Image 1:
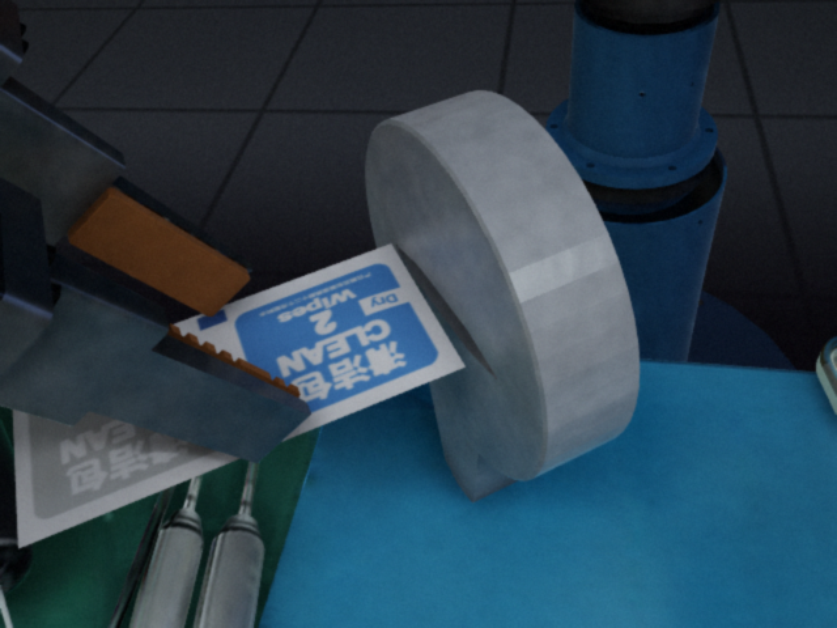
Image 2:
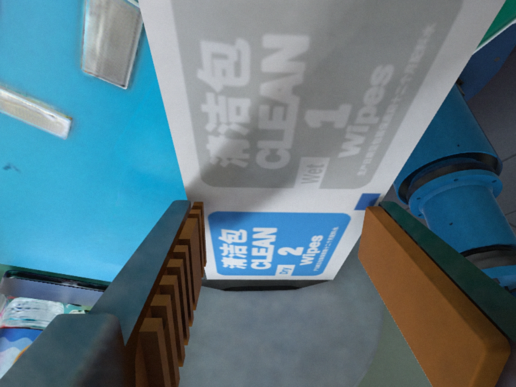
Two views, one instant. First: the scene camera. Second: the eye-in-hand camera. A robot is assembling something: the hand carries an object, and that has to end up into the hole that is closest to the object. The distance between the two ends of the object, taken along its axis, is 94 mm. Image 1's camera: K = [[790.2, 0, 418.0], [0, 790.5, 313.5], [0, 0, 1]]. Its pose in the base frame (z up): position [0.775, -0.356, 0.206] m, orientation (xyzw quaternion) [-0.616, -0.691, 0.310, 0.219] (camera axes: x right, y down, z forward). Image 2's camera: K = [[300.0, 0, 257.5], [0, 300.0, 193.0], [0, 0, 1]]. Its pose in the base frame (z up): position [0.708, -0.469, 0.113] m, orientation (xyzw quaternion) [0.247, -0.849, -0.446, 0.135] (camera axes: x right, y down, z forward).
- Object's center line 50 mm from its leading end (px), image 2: [286, 193]
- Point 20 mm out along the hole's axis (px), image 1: [362, 338]
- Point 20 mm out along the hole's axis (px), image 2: [258, 260]
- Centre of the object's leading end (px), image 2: [270, 279]

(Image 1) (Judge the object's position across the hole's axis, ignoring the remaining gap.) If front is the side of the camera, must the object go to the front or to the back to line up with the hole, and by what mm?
To the front, 2.4 mm.

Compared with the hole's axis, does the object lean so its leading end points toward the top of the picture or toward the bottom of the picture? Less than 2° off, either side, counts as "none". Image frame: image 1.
none

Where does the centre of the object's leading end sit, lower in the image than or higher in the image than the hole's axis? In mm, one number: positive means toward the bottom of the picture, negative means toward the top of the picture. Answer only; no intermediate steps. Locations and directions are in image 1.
-2.8

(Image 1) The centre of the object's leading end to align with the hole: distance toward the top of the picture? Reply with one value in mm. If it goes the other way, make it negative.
-2.8

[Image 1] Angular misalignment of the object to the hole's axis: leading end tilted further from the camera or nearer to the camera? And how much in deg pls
Nearer, 5°

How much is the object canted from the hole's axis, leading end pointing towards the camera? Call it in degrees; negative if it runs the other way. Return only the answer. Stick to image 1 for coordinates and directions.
+5
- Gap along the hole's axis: 2.5 mm
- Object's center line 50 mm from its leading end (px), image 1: [217, 380]
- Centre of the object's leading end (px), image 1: [425, 300]
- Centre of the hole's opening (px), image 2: [260, 281]
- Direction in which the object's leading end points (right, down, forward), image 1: [0.92, -0.36, 0.17]
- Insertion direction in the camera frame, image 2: [0.03, 0.56, 0.82]
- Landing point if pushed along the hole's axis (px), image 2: [270, 281]
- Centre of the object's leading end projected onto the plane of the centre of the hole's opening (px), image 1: [434, 296]
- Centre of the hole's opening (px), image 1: [442, 306]

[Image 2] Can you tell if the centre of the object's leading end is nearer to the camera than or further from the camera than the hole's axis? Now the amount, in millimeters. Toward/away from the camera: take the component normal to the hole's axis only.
Nearer, 0.1 mm

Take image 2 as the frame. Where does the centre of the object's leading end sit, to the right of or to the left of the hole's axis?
Right

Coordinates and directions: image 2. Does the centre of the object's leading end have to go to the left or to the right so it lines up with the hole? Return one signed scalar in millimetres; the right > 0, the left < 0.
-3.7
